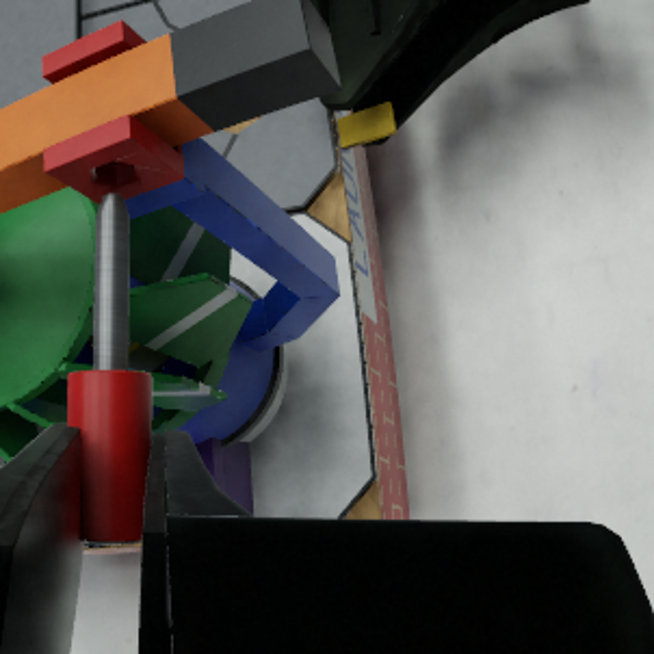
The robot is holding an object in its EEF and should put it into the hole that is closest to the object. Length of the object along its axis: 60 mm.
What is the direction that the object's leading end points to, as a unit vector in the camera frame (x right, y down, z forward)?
[0.01, -1.00, 0.03]
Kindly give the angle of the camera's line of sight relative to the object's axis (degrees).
72
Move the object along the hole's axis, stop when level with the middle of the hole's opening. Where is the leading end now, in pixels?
(112, 181)
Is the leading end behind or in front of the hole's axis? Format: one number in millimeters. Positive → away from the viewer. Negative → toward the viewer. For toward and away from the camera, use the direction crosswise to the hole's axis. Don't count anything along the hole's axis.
2.2
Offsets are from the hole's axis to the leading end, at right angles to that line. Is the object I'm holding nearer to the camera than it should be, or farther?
It's farther than it should be.
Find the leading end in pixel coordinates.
(113, 195)
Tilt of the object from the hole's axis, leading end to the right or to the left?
Right
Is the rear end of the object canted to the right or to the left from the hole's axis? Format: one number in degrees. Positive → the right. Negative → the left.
-4
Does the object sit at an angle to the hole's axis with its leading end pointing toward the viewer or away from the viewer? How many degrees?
10° toward
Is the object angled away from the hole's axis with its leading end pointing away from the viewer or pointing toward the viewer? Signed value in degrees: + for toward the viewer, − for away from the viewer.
10
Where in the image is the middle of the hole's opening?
(115, 175)
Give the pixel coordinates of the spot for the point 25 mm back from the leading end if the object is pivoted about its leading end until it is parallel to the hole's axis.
(121, 327)
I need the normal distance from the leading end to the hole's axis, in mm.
2.3
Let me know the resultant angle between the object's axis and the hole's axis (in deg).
11
